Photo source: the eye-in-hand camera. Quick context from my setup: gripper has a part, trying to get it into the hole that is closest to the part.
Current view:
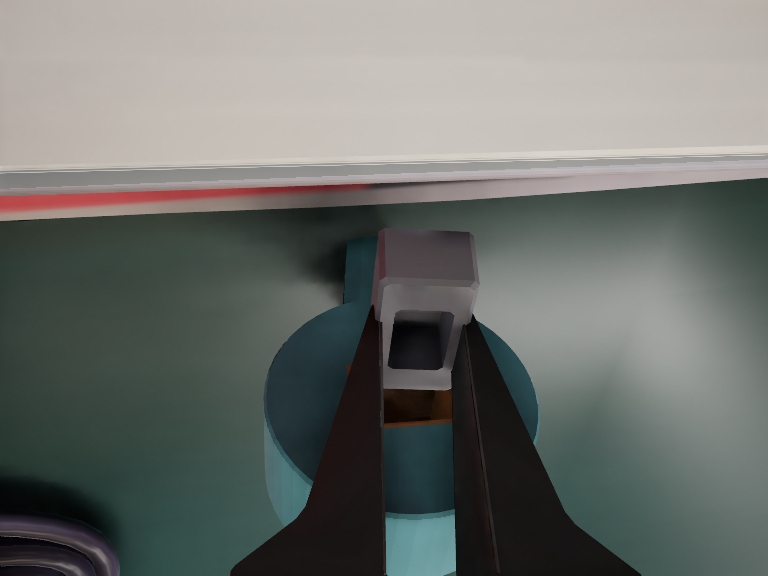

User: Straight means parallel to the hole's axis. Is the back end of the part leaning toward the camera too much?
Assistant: Yes
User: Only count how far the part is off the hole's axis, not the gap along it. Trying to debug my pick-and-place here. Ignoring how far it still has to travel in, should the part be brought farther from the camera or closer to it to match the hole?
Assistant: Farther
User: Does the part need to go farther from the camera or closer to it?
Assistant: Farther from the camera, by 2 mm.
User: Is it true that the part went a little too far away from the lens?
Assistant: No
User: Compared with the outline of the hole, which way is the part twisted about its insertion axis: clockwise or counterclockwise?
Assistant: It's twisted clockwise.
